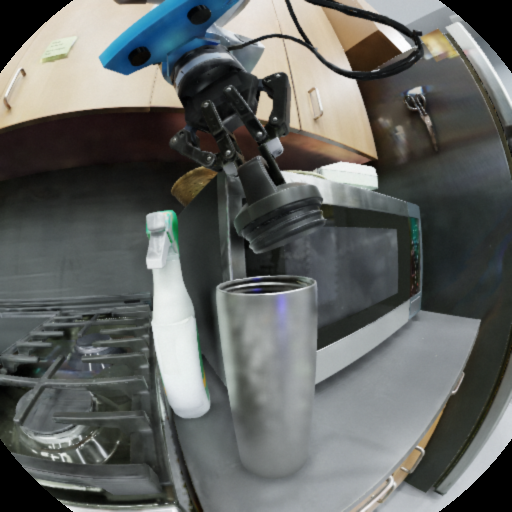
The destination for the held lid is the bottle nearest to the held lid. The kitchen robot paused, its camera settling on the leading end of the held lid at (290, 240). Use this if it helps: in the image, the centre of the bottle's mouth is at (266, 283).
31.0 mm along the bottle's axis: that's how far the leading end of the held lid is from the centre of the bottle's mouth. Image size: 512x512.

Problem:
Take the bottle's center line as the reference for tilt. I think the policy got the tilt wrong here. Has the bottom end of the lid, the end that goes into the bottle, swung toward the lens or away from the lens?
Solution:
toward

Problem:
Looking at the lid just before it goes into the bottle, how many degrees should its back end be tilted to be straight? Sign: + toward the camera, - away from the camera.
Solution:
+4°

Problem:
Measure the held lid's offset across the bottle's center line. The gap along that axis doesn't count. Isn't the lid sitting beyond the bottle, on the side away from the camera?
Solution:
Yes
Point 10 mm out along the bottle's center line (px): (265, 269)

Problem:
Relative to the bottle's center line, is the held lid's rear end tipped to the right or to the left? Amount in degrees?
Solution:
19 degrees left
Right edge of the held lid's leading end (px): (325, 225)
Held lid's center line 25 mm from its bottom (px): (278, 212)
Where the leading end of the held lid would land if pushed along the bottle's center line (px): (292, 278)
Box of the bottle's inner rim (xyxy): [218, 276, 314, 293]
